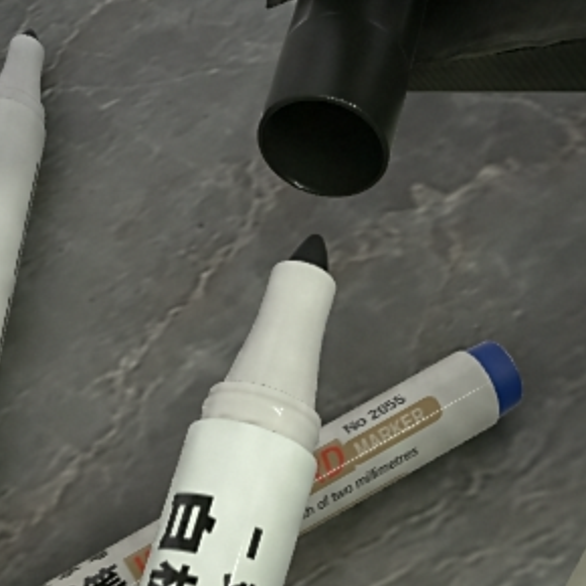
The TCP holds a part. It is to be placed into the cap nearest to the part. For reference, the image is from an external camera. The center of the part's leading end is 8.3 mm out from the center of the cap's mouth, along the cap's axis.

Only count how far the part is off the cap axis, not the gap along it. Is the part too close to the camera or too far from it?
Too far
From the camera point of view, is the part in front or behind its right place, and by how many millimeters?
Behind, 2.3 mm
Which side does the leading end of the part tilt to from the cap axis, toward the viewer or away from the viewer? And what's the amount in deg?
Toward, 9.1°
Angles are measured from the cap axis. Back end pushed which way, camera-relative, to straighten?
Toward the camera.
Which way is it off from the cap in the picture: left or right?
Right
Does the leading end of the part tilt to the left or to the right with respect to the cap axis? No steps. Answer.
Right
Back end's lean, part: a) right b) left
b
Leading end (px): (317, 235)
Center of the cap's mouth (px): (322, 149)
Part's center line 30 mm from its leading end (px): (236, 505)
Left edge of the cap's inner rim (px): (264, 132)
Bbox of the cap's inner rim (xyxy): [265, 102, 380, 192]
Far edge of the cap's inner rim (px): (311, 189)
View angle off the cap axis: 49.2°
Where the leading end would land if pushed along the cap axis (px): (335, 170)
